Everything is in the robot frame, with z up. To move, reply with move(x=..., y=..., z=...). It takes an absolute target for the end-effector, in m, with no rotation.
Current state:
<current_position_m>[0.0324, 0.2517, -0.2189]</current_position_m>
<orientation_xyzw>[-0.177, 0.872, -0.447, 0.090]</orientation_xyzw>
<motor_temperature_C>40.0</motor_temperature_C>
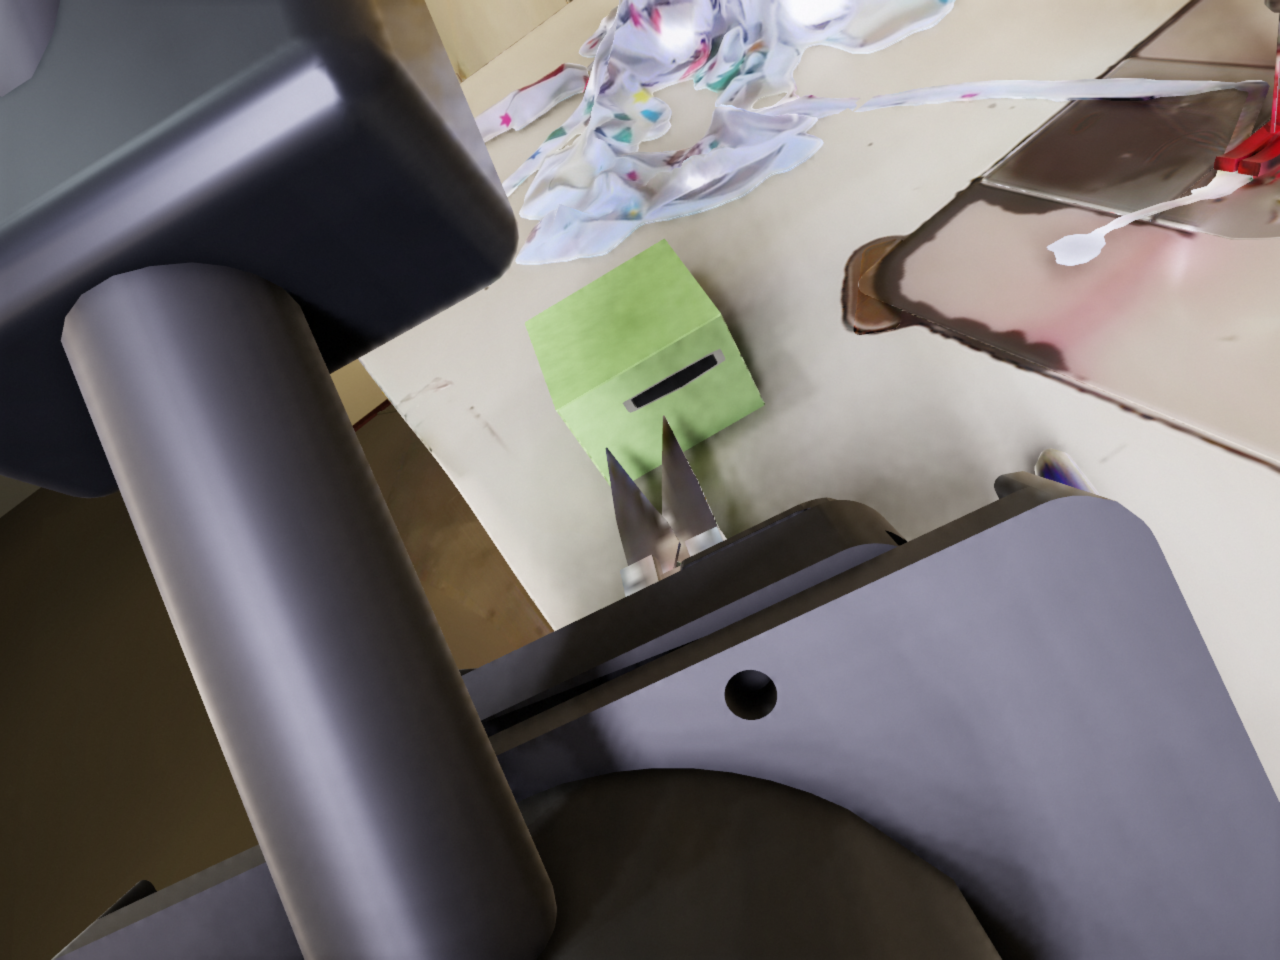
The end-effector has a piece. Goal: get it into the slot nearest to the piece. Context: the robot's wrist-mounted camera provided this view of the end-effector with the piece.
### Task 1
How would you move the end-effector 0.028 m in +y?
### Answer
move(x=0.0324, y=0.2797, z=-0.2189)
